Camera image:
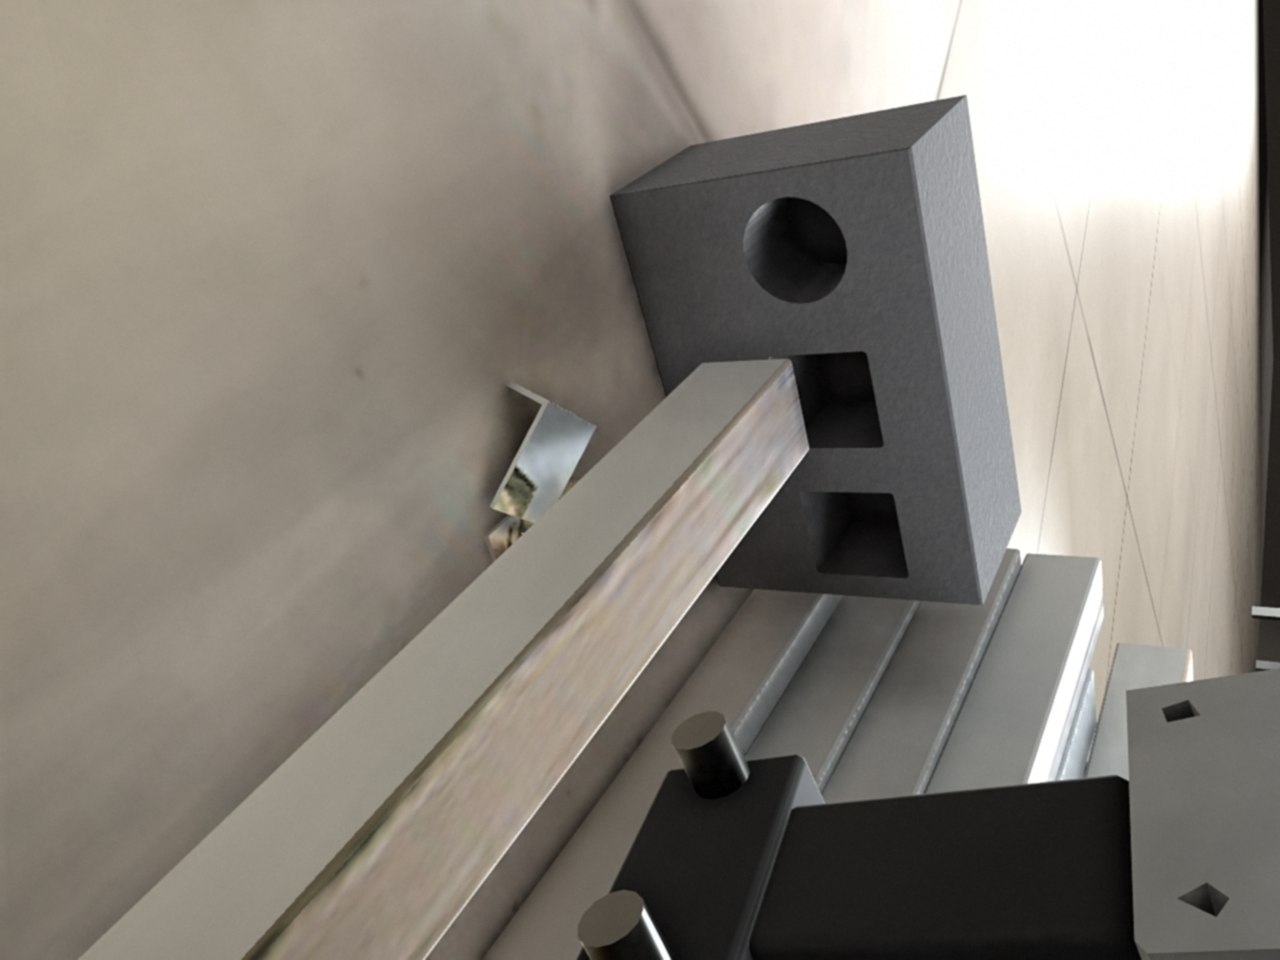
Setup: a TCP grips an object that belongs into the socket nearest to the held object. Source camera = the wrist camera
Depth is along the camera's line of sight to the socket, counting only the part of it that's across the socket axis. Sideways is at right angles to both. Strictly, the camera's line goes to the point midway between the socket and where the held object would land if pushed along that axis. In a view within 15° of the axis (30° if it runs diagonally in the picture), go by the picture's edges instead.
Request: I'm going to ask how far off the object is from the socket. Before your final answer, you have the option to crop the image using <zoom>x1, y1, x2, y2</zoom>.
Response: <zoom>530, 220, 960, 650</zoom>
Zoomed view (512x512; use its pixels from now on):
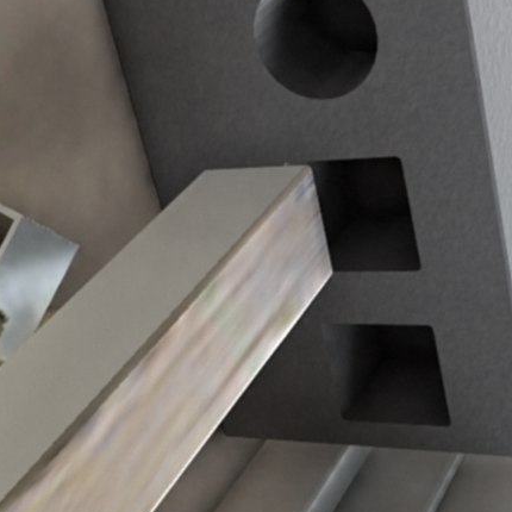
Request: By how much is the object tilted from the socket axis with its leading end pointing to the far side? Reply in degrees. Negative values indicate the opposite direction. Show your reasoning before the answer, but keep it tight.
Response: Leading end at (267, 222)
50 mm back along its center line: (147, 356)
If it were straight, that would be at (145, 361)
The difference has a component of 4.7 px to the near side
At about 4.4 px/mm, that's 4.7 / 4.4 = 1.1 mm
Its back end leans asin(1.1 / 50) = 1° that way, so its leading end points to the far side
So: 1
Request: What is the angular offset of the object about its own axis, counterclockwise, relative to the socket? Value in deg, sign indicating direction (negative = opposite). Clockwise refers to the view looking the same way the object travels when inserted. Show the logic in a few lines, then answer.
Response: Across its leading end, its midline runs from (255, 167) to (278, 275)
Matched to the socket, that would run from (254, 167) to (279, 275)
So it's rolled about 1° clockwise
So: -1
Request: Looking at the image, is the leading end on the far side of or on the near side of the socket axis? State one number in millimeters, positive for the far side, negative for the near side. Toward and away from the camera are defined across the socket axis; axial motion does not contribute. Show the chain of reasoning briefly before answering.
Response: Leading end at (267, 222), socket at (352, 216)
Gap along the axis ≈ 22.8 mm
Pushed straight in, it lands at (311, 172)
Its miss has a component of 8.8 px to the near side
Scale that way ≈ 4.13 px/mm
Offset = 8.8 / 4.13 = 2.1 mm
So: -2.1
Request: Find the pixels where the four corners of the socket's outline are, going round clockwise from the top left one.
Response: (282, 162), (400, 155), (422, 271), (308, 272)
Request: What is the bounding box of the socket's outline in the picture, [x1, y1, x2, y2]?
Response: [282, 155, 422, 272]
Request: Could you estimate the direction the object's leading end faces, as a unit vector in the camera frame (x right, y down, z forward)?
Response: [0.47, -0.48, 0.74]
